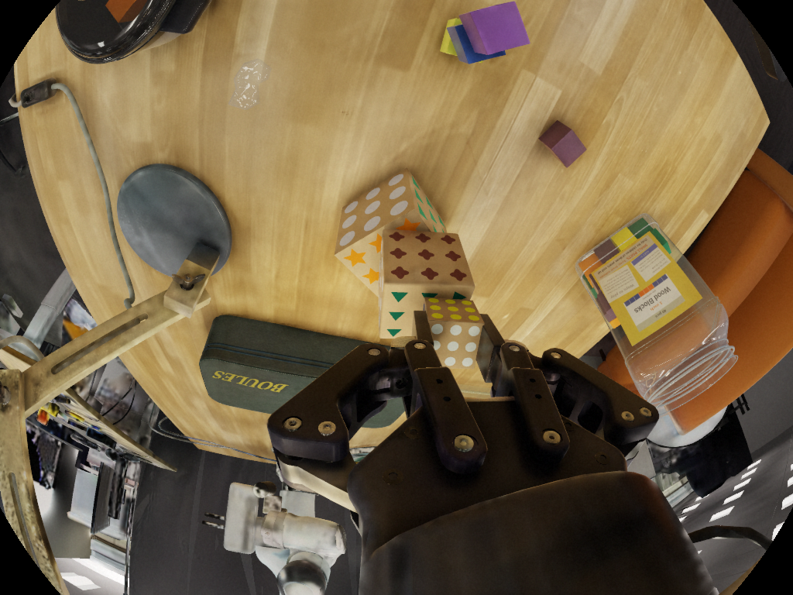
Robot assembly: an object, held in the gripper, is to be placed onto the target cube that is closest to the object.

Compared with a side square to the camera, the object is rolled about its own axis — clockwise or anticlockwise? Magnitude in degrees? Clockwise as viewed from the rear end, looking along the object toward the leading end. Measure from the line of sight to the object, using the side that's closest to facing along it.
clockwise, 22 degrees

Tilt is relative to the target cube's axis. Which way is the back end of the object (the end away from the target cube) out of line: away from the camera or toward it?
Toward it
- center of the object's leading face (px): [445, 320]
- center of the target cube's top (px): [424, 315]
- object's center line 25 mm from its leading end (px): [451, 341]
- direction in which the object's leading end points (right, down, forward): [0.01, -0.39, 0.92]
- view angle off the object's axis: 29 degrees
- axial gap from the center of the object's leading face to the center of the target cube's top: 7.6 mm
